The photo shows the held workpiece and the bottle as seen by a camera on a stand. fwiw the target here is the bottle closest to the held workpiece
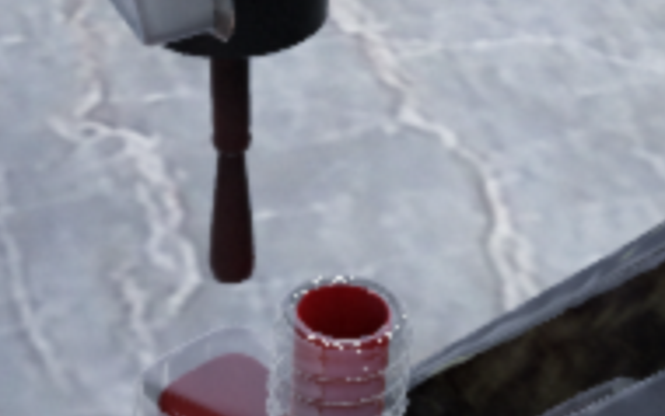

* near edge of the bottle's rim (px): [343, 339]
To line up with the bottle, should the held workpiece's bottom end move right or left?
right
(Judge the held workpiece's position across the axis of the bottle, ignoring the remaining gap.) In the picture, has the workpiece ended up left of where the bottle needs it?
Yes
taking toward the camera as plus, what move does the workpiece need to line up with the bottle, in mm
+4 mm
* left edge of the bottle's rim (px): [298, 309]
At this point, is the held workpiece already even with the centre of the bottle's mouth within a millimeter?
yes
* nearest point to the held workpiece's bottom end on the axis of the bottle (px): [343, 307]
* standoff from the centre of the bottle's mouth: 0 mm
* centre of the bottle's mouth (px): [343, 310]
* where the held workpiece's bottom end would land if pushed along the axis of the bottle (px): [231, 279]
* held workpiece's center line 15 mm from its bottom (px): [228, 122]
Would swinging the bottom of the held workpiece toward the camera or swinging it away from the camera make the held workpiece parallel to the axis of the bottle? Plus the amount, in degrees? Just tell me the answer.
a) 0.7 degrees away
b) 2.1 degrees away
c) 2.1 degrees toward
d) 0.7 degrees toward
b
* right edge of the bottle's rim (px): [387, 312]
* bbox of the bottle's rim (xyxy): [298, 283, 386, 339]
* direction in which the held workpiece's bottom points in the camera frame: [-0.01, 0.78, 0.62]
